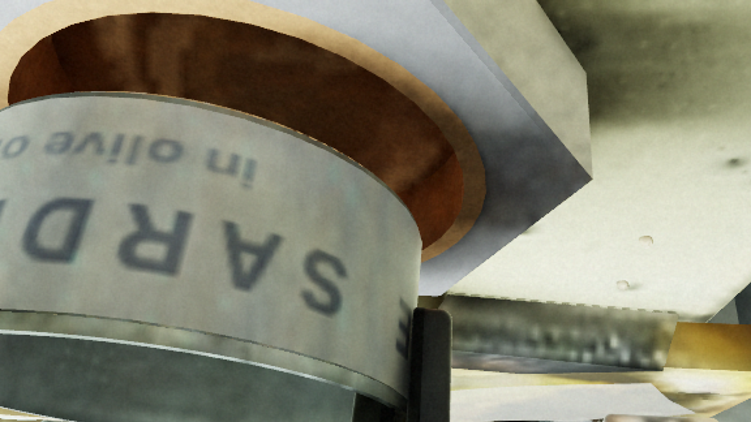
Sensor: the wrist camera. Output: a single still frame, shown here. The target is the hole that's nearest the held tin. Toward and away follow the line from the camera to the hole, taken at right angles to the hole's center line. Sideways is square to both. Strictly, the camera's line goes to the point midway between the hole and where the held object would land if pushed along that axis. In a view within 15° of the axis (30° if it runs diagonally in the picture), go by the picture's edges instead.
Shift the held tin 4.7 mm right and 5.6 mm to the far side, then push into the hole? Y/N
No. That move goes the wrong way. Move the held tin 4.7 mm right and 5.6 mm to the near side. Then push it straight in.

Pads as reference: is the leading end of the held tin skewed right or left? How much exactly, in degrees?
0°
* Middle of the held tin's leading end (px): [213, 223]
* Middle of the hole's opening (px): [250, 181]
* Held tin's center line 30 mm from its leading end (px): [176, 377]
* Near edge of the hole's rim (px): [292, 35]
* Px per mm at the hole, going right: 5.3
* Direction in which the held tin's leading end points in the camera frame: [0.07, -0.90, 0.44]

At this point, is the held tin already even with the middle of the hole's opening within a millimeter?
No
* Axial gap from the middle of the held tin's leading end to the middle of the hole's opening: 7.8 mm
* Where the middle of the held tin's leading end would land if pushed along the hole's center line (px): [222, 189]
